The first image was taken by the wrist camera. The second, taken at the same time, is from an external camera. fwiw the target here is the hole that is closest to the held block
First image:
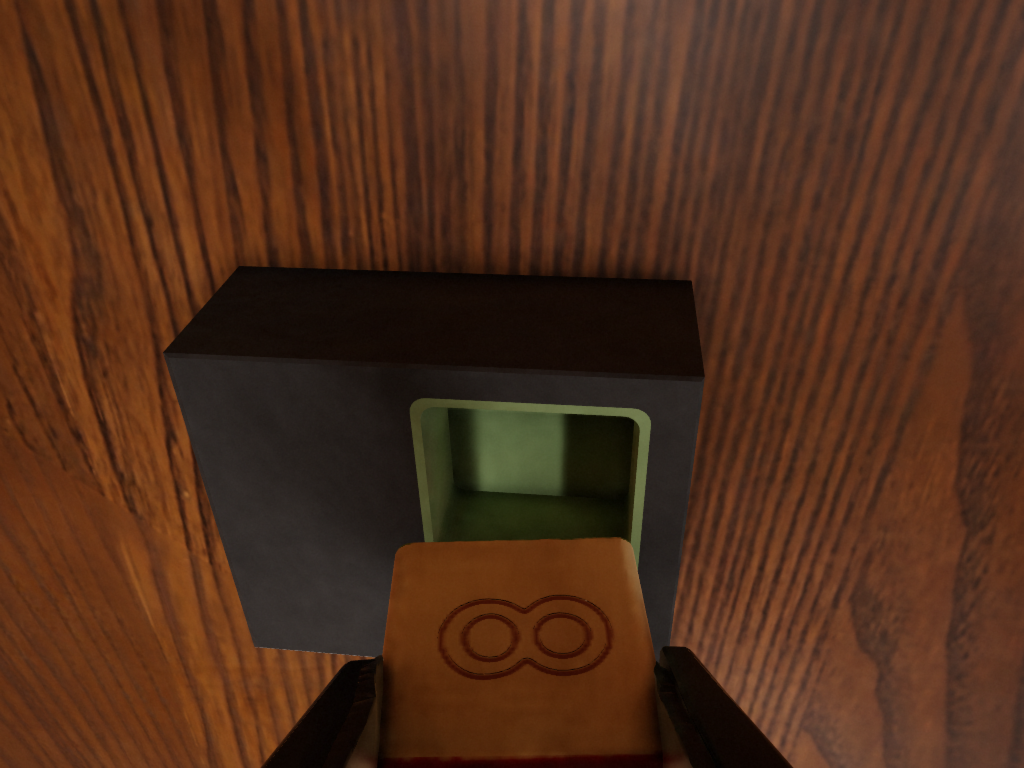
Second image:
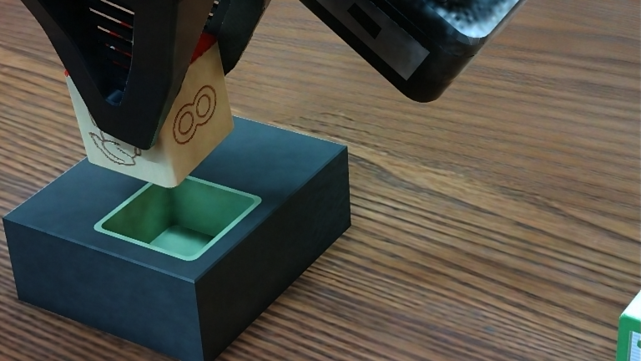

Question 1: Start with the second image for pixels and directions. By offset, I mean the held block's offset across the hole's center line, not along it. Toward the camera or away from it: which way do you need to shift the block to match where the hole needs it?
Toward
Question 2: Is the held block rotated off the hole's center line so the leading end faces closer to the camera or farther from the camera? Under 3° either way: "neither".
Farther
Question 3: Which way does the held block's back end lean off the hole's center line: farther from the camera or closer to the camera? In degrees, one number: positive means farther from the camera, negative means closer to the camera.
-7
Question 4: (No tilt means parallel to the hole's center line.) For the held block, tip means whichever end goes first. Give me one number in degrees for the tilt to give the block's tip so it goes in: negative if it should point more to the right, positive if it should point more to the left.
+5°
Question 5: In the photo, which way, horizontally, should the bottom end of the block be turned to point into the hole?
Left
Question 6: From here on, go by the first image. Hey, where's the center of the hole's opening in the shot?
[529, 495]
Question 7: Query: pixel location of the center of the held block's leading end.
[515, 617]
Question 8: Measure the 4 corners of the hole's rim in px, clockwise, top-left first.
[418, 406], [640, 417], [628, 574], [435, 560]
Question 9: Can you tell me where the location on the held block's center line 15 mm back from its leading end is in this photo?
[518, 715]
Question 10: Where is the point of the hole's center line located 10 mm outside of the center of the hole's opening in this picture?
[522, 541]
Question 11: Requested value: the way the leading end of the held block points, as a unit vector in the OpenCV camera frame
[-0.02, -0.55, 0.83]
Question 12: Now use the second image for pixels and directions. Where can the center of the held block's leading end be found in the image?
[162, 144]
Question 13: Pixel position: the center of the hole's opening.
[178, 213]
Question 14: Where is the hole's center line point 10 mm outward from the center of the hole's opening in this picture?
[174, 183]
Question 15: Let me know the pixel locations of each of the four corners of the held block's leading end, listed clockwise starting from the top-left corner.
[85, 163], [151, 101], [237, 126], [173, 191]
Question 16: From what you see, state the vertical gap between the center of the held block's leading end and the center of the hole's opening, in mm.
21.8
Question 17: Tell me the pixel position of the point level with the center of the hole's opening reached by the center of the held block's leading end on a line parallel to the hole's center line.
[170, 211]
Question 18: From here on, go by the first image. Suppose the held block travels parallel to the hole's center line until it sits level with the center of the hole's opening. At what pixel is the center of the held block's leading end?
[531, 507]
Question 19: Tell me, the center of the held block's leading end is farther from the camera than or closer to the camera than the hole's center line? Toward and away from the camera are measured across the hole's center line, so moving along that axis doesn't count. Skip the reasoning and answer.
Farther
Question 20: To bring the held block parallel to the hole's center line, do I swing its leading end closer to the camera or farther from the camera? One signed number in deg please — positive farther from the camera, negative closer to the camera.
-2
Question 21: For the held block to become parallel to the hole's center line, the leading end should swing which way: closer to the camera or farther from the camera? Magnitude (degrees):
2° closer
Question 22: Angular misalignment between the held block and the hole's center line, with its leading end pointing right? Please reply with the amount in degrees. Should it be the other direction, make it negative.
-8
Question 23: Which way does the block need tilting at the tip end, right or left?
Right
